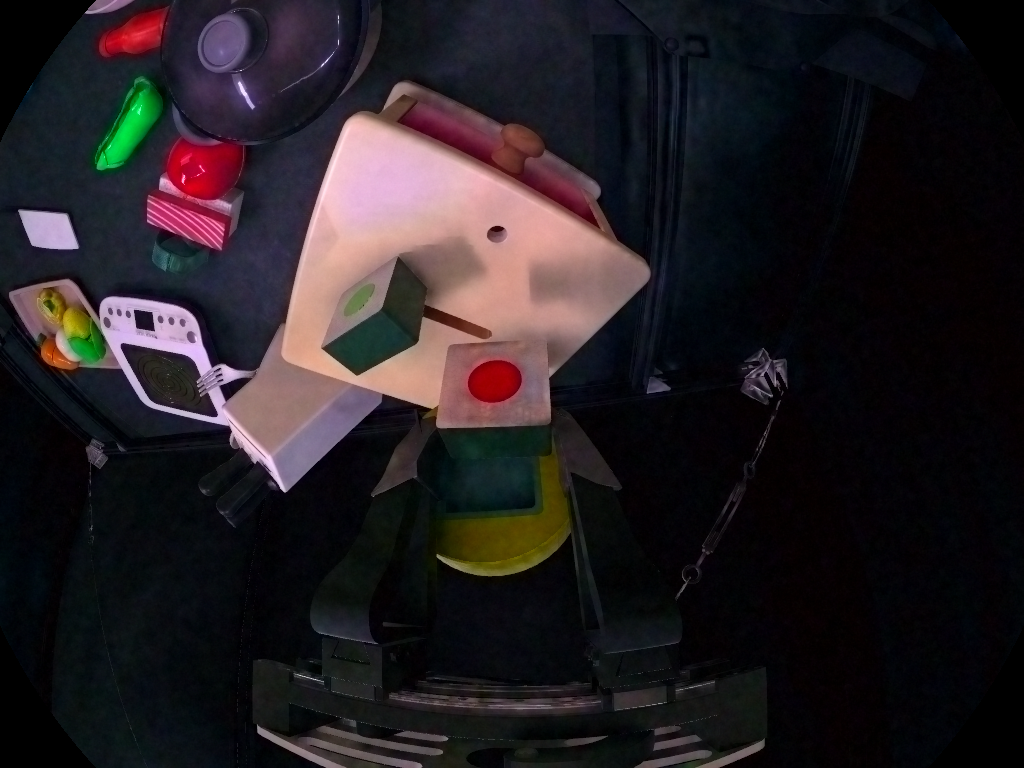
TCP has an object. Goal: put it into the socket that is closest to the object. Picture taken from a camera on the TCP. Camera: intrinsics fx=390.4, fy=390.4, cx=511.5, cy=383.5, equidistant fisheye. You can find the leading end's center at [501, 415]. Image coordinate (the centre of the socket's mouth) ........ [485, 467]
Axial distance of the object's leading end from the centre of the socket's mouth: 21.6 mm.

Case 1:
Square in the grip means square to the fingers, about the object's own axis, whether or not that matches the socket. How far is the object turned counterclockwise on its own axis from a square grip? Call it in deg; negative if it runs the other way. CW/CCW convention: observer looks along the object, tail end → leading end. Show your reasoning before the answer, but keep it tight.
Across its leading end, its midline runs from [454, 417] to [550, 413]
Square in the fingers, that would run from [454, 418] to [550, 412]
So it's rolled about 2° clockwise
Answer: -2

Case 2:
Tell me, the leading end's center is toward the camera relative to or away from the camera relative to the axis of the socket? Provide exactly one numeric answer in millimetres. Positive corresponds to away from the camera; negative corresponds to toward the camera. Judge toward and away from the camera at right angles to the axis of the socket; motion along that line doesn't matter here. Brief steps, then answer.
Leading end at [501, 415], socket at [485, 467]
Gap along the axis ≈ 21.6 mm
Pushed straight in, it lands at [507, 443]
Its miss has a component of 16.5 px away from the camera
Scale that way ≈ 2.07 px/mm
Offset = 16.5 / 2.07 = 8.0 mm
Answer: +8.0

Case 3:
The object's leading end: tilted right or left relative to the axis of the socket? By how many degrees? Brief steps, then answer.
Leading end at [501, 415]
20 mm back along its center line: [495, 382]
If it were straight, that would be at [494, 382]
The difference has a component of 0.3 px right
At about 2.94 px/mm, that's 0.3 / 2.94 = 0.1 mm
Its tail end leans asin(0.1 / 20) = 0° that way
Answer: 0 degrees

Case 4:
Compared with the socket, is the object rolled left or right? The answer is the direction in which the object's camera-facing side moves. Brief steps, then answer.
Across its leading end, its midline runs from [454, 417] to [550, 413]
Matched to the socket, that would run from [454, 419] to [550, 411]
So it's rolled about 3° left
Answer: Left

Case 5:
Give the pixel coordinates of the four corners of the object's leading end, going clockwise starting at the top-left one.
[459, 379], [548, 375], [552, 456], [449, 459]

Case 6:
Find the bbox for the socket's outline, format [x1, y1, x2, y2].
[437, 423, 535, 513]

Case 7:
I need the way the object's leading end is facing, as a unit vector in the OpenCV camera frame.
[0.09, 0.62, 0.78]

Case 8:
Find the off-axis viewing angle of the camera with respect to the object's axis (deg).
34 degrees

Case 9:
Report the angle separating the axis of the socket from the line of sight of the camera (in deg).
28 degrees
